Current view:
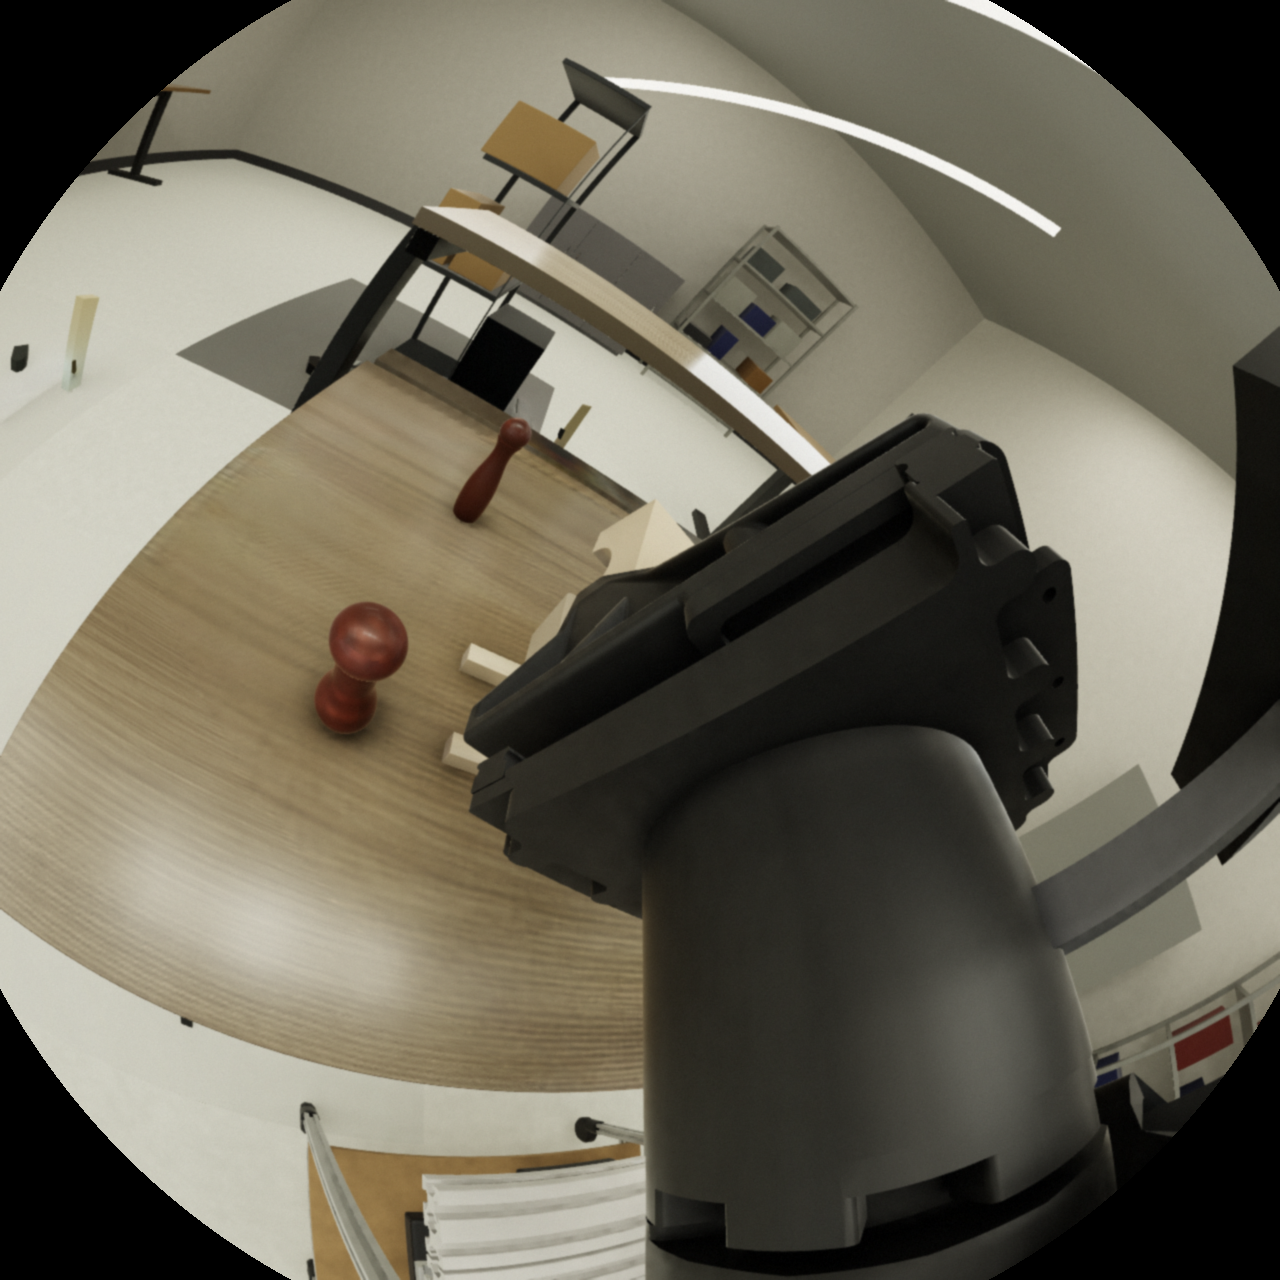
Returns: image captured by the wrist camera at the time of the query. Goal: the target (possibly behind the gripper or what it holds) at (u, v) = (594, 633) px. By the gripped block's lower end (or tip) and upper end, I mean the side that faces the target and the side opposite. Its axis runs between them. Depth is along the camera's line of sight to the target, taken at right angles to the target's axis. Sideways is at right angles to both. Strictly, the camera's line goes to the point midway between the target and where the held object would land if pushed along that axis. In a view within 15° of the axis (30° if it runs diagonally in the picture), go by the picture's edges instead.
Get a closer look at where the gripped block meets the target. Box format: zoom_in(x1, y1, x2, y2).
zoom_in(500, 500, 720, 720)
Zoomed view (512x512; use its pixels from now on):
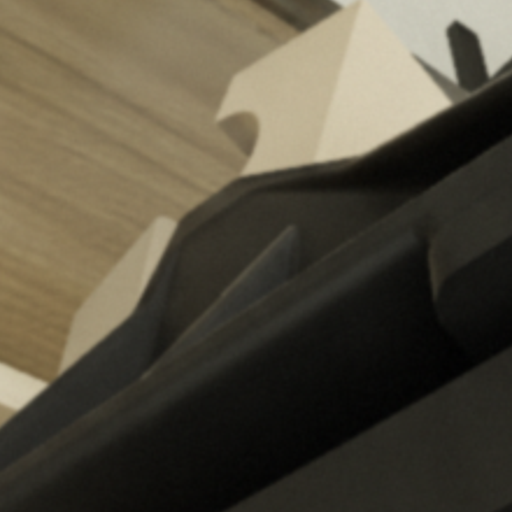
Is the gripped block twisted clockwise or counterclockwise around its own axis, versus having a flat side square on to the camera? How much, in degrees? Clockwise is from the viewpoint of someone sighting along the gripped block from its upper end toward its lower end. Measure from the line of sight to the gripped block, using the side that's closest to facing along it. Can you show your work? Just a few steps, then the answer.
Across its lower end, its midline runs from (187, 186) to (305, 304)
Square to the camera, that would run from (206, 166) to (290, 328)
So it's rolled about 29° counterclockwise
Final answer: 29 deg counterclockwise
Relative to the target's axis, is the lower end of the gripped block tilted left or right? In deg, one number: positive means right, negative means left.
-15
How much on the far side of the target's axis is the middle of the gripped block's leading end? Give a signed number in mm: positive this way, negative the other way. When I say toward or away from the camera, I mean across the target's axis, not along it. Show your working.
Lower end at (248, 247), target at (219, 310)
Gap along the axis ≈ 10.6 mm
Pushed straight on, it lands at (210, 286)
Its miss has a component of 11.1 px away from the camera
Scale that way ≈ 3.68 px/mm
Offset = 11.1 / 3.68 = 3.0 mm
Final answer: 3.0
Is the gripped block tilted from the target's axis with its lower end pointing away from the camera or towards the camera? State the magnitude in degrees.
2 deg away
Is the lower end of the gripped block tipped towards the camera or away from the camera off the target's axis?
Away
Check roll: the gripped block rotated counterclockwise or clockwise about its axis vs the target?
Clockwise
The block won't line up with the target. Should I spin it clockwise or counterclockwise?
Spin it 4° counterclockwise.
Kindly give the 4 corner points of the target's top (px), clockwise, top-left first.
(159, 208), (294, 289), (283, 418), (130, 334)
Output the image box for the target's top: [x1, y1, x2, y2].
[130, 208, 294, 418]
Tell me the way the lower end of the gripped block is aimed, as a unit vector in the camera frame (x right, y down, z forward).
[-0.77, 0.35, 0.54]
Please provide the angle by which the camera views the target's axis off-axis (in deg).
53
